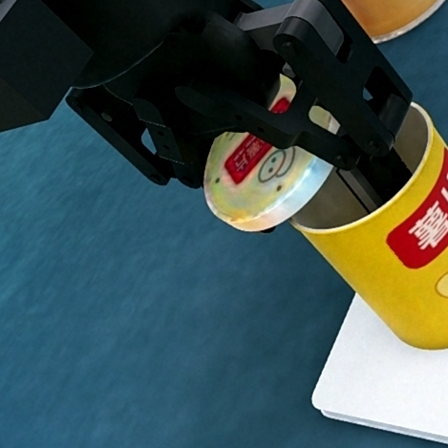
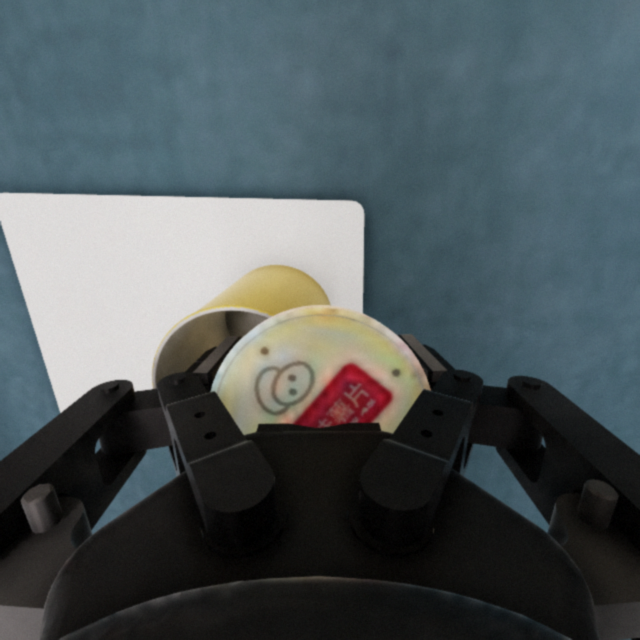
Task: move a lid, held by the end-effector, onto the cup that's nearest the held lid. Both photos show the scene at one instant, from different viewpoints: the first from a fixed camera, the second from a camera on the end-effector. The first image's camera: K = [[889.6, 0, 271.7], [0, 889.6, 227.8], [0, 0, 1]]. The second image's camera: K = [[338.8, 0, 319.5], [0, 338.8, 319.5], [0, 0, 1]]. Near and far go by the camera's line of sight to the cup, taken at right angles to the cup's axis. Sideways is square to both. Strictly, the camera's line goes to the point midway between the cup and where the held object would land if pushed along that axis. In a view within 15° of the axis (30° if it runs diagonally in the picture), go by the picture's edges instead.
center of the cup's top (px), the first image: (353, 163)
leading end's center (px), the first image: (279, 151)
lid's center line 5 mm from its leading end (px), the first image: (271, 145)
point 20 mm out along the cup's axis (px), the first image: (326, 128)
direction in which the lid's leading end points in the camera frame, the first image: [0.68, 0.42, 0.60]
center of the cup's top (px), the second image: (239, 392)
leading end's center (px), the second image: (320, 409)
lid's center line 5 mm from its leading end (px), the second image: (320, 415)
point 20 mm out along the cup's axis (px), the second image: (221, 425)
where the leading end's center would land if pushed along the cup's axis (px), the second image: (322, 392)
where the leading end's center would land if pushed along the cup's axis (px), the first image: (294, 168)

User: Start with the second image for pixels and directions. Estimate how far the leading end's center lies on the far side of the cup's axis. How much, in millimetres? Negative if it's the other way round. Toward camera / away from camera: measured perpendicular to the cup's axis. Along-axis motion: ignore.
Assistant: -10.0

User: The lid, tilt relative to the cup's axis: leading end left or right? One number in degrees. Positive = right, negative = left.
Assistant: 0

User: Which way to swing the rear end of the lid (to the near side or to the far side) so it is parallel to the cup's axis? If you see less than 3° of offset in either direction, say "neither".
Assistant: far side

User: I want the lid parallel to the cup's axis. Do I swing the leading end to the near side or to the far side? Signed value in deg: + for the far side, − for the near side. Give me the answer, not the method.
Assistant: -13

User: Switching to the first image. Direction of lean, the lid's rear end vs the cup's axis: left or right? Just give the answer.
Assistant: left
